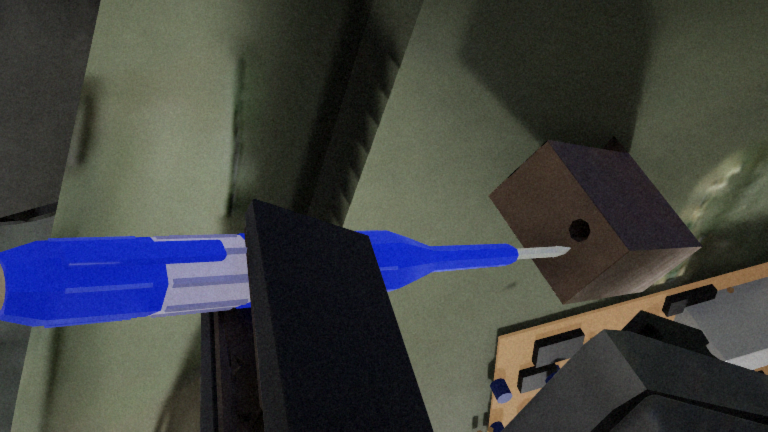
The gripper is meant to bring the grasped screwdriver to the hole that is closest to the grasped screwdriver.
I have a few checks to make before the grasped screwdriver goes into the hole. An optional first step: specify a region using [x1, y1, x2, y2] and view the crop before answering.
[490, 190, 600, 300]
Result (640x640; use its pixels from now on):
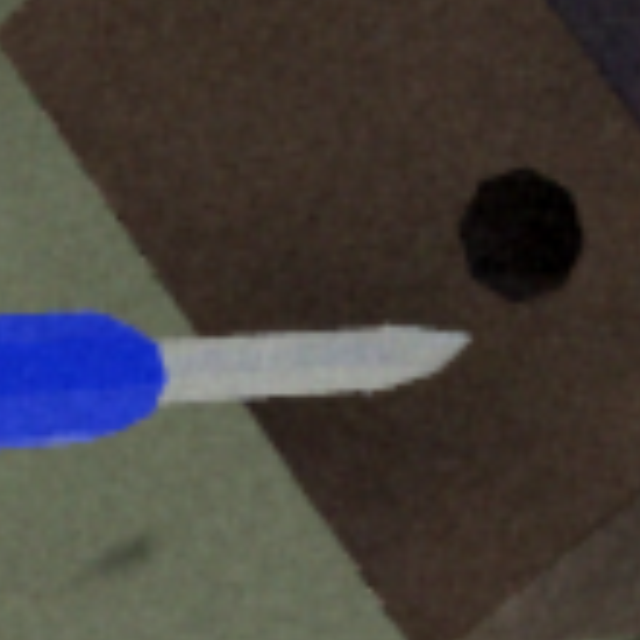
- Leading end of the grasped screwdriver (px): (455, 354)
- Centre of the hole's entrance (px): (520, 234)
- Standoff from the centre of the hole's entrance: 1.5 mm
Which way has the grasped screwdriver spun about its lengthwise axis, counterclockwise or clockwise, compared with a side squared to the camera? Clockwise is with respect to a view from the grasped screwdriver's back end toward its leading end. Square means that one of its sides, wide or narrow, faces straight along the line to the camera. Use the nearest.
Counterclockwise
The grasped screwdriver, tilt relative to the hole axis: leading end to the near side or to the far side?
Near side
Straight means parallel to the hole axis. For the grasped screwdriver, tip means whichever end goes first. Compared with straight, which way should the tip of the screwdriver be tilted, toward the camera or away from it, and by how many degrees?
Away from the camera, 6.6°
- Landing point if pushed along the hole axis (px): (468, 353)
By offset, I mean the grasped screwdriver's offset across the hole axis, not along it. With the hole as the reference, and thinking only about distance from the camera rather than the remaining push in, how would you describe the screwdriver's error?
Further from the camera than the target
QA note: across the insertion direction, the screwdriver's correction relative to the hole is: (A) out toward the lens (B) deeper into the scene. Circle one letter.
A
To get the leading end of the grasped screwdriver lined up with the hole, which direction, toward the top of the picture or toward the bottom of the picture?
Up
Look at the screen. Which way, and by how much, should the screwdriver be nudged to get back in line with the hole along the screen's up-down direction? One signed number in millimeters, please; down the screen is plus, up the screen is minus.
-5.8 mm
